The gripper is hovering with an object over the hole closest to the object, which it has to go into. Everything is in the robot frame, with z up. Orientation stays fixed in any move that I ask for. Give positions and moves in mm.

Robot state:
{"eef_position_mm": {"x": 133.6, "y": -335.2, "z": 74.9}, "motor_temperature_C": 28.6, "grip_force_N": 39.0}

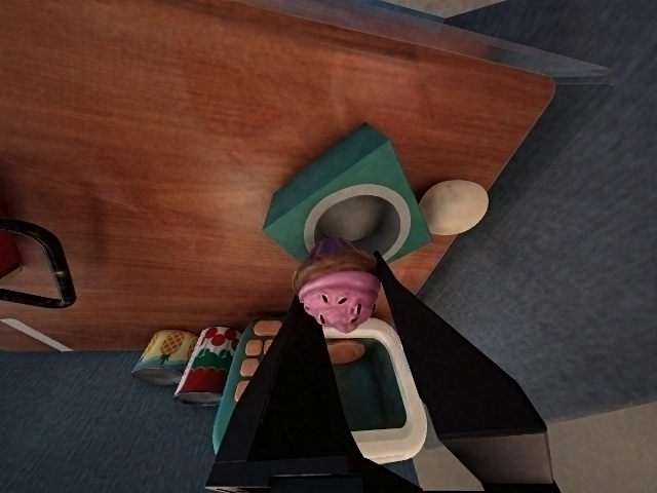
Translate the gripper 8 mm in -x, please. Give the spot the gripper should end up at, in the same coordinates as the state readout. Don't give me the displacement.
{"x": 125.6, "y": -335.2, "z": 74.9}
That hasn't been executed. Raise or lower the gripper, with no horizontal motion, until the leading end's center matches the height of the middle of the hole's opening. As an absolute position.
{"x": 133.6, "y": -335.2, "z": 70.4}
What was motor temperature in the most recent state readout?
28.6 C
